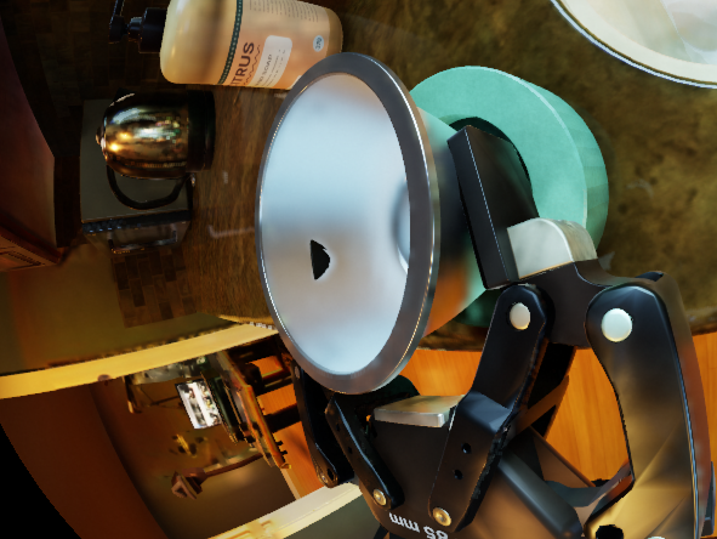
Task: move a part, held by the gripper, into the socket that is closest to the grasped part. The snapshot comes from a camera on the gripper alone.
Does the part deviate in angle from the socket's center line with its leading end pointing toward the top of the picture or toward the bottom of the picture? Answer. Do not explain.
Down

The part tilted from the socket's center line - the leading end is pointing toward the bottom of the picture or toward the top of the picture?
Down

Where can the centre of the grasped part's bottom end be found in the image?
(447, 221)

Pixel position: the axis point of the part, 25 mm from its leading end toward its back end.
(397, 222)

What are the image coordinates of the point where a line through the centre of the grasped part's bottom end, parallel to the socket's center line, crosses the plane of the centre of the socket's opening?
(456, 219)

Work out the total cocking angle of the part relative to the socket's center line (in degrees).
8°
